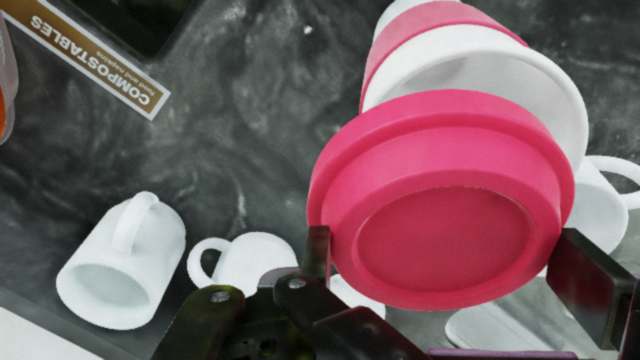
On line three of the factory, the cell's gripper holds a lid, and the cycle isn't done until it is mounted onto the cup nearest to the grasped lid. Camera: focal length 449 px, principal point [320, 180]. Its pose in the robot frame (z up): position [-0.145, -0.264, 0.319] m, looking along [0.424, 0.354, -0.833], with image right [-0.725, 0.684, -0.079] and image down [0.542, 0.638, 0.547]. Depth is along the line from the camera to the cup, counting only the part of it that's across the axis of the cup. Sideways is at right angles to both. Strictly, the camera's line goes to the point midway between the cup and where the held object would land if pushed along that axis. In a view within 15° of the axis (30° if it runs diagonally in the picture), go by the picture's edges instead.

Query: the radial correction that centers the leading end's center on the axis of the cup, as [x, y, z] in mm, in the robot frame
[-17.6, 2.4, 0.0]

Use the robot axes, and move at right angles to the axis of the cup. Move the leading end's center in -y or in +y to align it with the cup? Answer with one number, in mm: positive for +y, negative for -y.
2.4

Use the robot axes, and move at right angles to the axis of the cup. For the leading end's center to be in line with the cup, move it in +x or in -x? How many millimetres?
17.6 mm -x

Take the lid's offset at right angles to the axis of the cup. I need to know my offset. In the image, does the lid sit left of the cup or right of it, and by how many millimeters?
Left of it, 17.3 mm

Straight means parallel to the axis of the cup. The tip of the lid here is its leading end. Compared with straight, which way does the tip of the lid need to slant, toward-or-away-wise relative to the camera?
Away from the camera

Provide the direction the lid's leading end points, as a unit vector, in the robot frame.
[-0.08, -0.14, -0.99]

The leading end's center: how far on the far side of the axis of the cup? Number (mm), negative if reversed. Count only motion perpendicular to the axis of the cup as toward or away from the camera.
4.1

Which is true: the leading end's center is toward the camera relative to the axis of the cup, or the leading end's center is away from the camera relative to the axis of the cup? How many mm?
4.1 mm away
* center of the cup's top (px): [467, 157]
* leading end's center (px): [430, 192]
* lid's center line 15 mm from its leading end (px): [435, 221]
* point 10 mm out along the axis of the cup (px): [472, 171]
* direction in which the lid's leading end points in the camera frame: [0.04, -0.68, 0.74]
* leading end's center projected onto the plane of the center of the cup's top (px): [426, 178]
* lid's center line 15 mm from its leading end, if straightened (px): [435, 216]
